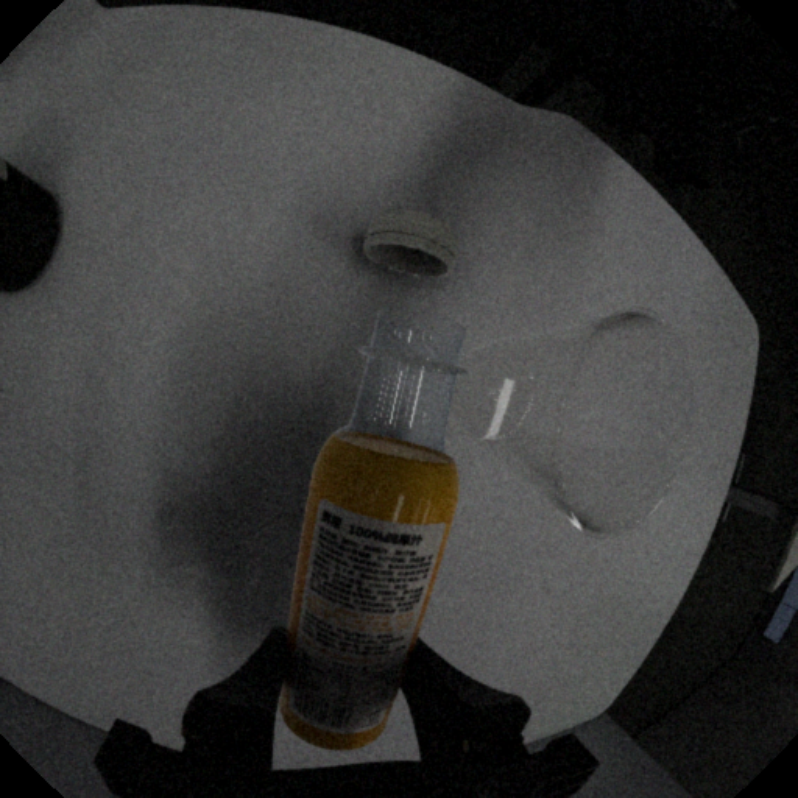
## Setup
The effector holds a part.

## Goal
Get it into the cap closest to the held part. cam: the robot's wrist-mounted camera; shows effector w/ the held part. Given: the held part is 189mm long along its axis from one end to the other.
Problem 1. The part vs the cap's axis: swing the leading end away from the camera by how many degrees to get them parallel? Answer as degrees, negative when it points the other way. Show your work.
If it were straight, the part would be seen about 81° from end-on
It's seen about 78° from end-on
Its tail end leans 81 - 78 = 3° towards the camera, so its leading end points away from the camera
Answer: -3
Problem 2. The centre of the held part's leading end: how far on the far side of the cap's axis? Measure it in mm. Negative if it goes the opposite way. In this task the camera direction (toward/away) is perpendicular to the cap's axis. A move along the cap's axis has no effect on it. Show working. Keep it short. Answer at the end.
Leading end at (422, 322), cap at (407, 261)
Gap along the axis ≈ 26.7 mm
Pushed straight in, it lands at (438, 253)
Its miss has a component of 14.3 px towards the camera
Scale that way ≈ 0.82 px/mm
Offset = 14.3 / 0.82 = 17.4 mm
Answer: -17.4
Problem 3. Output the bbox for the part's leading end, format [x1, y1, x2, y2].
[378, 307, 466, 334]
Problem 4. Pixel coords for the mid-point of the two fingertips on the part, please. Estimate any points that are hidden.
(344, 652)
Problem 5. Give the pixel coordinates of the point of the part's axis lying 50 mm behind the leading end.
(391, 459)
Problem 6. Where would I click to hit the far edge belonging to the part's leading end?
(418, 330)
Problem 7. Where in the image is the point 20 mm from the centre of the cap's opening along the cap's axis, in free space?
(396, 306)
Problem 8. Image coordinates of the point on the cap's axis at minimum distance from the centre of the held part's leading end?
(392, 322)
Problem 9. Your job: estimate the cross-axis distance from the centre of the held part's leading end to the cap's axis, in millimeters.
20.5 mm
